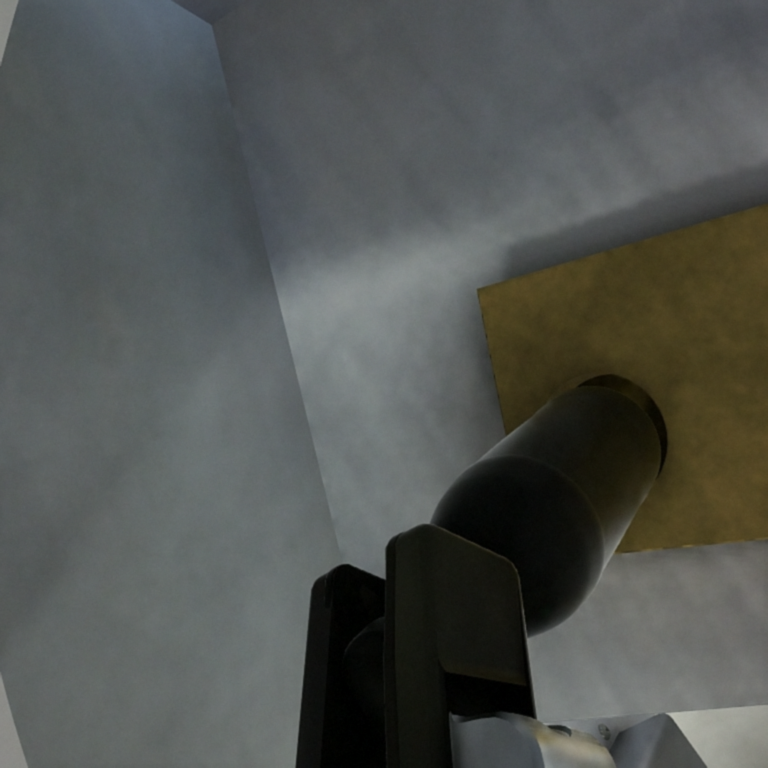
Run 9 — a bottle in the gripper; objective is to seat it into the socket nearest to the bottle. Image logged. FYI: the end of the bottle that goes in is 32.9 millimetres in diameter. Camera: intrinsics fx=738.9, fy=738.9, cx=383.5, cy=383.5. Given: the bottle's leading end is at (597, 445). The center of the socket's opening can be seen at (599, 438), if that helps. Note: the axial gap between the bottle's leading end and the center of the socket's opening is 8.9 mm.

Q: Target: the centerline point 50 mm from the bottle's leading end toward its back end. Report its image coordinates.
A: (531, 522)

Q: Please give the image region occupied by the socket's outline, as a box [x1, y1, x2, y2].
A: [536, 373, 667, 504]

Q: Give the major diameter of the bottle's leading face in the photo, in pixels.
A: 129 px

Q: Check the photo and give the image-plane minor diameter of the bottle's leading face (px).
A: 114 px

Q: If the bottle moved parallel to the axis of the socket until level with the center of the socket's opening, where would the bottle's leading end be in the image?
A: (604, 443)

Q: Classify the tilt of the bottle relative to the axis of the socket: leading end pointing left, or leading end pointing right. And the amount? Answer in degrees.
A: Right, 1.7°

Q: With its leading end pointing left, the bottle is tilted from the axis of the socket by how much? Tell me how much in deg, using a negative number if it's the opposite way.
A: -1.7

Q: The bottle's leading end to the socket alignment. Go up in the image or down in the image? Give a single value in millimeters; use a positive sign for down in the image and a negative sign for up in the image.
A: -1

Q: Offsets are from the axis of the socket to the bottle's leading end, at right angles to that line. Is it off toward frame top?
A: No

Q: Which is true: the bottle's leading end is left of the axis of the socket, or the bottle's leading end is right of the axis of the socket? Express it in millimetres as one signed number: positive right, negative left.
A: 1

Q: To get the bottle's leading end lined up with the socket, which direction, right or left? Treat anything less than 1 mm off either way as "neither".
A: Left

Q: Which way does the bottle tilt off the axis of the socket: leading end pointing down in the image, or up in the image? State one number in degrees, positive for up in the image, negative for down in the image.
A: 13.9

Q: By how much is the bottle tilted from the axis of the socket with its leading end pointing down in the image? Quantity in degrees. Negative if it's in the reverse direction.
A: -13.9
